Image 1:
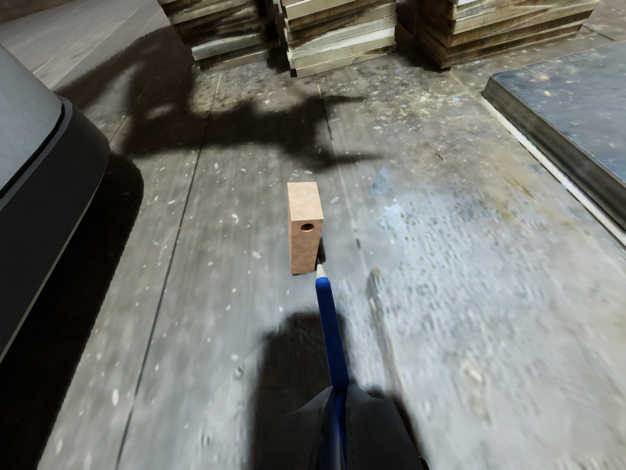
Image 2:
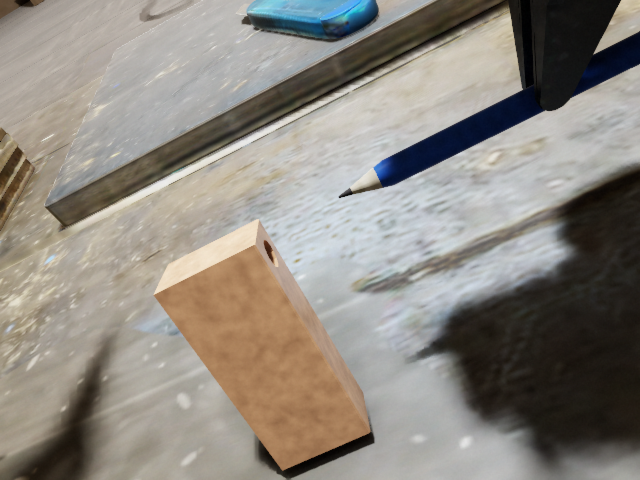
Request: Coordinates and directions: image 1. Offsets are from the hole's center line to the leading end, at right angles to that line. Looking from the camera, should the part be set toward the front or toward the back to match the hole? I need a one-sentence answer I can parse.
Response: It should be set toward the back.
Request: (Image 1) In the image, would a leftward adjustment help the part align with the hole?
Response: Yes
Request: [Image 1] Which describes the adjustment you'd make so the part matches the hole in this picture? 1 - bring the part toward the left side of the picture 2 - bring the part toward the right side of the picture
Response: 1
